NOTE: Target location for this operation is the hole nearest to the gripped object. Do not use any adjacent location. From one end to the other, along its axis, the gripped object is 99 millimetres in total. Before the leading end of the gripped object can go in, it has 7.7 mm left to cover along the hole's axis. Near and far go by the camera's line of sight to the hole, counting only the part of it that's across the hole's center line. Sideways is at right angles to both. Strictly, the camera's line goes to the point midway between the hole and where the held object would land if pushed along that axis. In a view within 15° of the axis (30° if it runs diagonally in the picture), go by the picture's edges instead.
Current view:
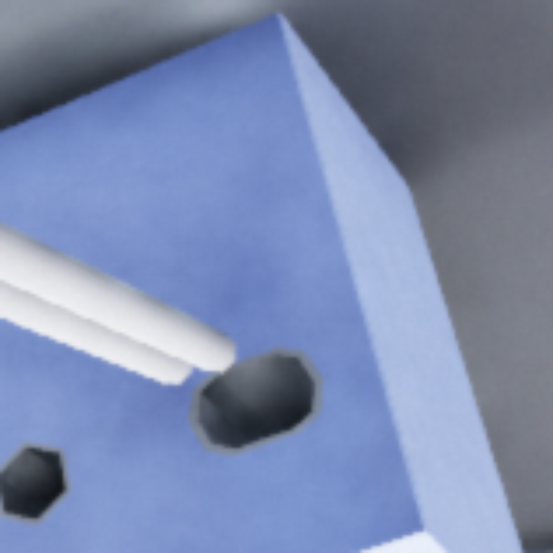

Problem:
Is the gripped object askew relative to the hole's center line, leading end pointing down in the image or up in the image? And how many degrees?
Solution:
up, 8°

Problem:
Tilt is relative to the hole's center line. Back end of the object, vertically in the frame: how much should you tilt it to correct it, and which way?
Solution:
8°, up

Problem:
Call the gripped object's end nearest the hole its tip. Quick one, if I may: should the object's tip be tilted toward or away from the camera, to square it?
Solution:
Toward

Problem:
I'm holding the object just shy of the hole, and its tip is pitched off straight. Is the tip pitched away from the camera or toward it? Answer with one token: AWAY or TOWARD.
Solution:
AWAY

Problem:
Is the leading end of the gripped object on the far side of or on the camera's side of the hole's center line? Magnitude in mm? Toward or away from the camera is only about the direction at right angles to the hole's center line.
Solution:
far side, 1.4 mm
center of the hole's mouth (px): (255, 401)
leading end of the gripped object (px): (197, 359)
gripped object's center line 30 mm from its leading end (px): (35, 287)
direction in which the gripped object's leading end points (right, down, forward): [0.47, 0.26, 0.84]
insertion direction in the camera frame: [0.51, 0.48, 0.71]
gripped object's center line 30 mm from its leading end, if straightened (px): (14, 178)
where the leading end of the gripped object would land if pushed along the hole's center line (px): (237, 397)
